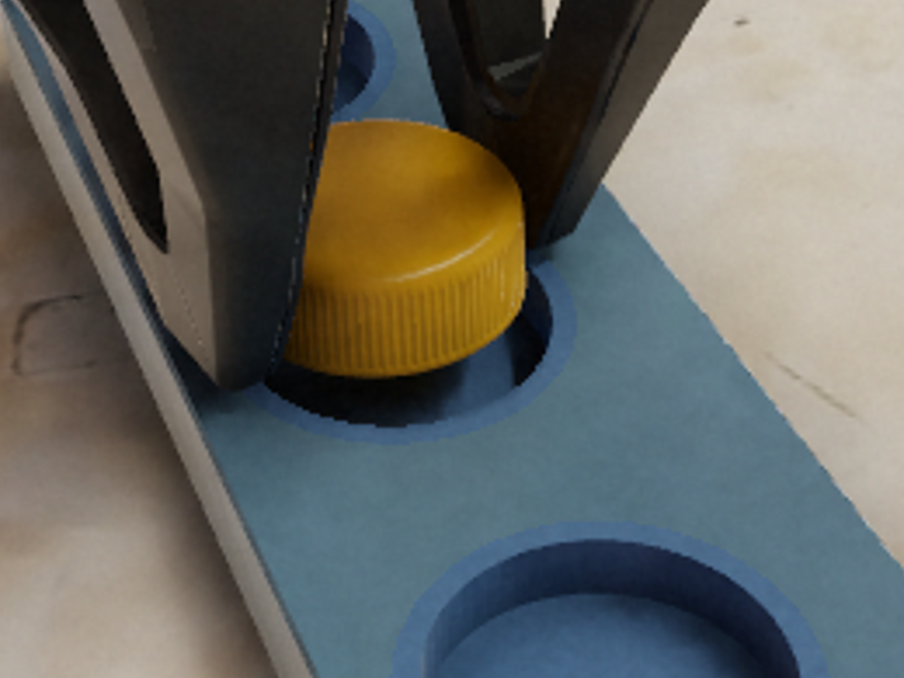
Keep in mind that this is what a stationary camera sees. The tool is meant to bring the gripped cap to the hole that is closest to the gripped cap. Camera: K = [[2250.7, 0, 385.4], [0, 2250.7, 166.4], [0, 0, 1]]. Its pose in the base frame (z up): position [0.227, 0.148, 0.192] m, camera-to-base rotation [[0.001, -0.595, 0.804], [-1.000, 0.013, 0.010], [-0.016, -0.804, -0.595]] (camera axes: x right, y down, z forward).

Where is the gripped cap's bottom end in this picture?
(376, 284)
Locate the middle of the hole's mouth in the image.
(393, 317)
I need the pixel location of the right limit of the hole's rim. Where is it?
(552, 314)
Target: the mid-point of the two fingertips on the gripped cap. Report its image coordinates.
(373, 258)
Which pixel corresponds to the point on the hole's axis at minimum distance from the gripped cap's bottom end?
(393, 308)
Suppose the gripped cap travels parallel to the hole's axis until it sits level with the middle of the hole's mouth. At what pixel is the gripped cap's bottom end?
(377, 293)
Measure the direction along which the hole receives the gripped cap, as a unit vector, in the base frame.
[0.00, 0.00, -1.00]
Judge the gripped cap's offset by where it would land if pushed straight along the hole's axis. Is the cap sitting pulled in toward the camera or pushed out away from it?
Pushed out away from the camera, 3.8 mm.
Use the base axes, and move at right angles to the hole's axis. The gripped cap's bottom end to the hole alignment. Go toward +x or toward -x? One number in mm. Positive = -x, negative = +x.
3.7
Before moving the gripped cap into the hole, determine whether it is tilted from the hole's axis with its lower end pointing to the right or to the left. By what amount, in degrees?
Right, 1 degree
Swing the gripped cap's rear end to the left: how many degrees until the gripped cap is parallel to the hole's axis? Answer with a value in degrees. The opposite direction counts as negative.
-1
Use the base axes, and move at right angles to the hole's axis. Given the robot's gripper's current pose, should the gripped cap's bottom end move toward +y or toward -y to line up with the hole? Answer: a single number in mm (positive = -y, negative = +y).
1.7
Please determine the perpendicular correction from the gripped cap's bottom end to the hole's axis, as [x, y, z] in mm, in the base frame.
[-3.7, -1.7, 0.0]
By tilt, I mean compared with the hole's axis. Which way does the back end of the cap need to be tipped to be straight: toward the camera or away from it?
The back end needs to be tipped toward the camera.
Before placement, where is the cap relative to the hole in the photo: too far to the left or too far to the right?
It's too far to the left.
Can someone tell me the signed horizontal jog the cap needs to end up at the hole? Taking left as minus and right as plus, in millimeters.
+1.6 mm
